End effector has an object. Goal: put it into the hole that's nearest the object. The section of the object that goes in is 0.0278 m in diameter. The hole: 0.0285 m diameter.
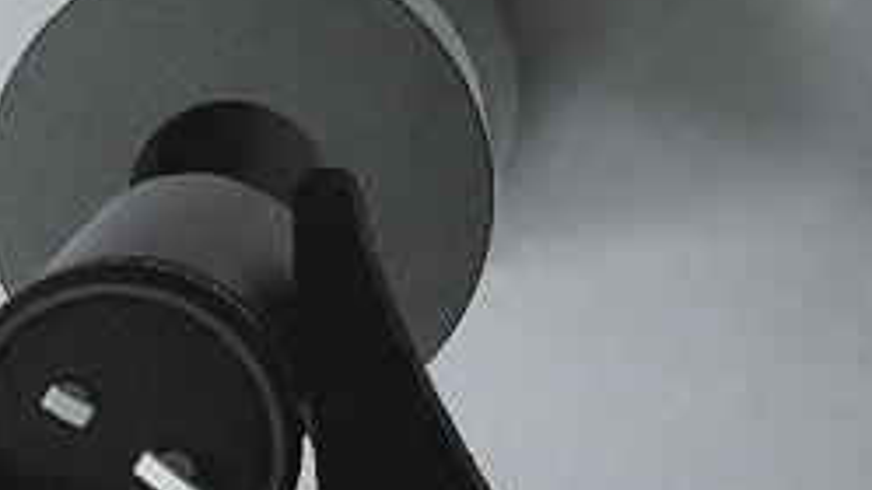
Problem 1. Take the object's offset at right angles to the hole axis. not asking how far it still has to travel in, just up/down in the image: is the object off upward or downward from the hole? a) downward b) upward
b

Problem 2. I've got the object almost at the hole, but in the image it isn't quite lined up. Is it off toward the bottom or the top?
top

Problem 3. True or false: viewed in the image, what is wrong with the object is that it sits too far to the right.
True
